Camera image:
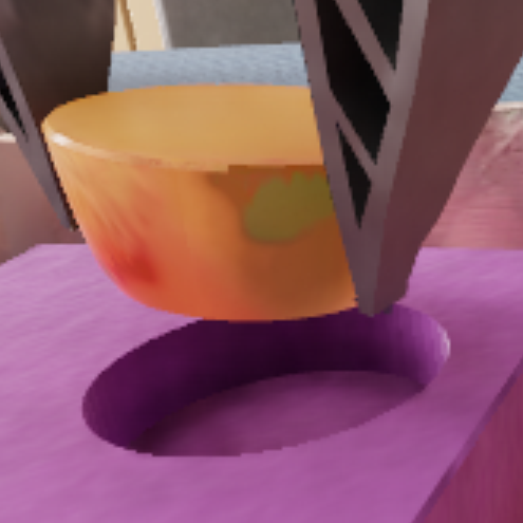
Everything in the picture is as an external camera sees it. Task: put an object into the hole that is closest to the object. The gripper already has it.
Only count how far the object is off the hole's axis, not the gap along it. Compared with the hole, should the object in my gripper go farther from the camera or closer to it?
It should go closer to the camera.
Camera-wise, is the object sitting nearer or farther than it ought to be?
farther
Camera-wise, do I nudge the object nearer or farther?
nearer
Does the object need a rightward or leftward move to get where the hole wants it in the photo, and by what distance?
Leftward, 0.7 mm
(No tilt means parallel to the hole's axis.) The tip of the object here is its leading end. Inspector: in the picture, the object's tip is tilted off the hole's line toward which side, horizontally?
Left
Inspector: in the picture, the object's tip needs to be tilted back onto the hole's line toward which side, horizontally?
Right
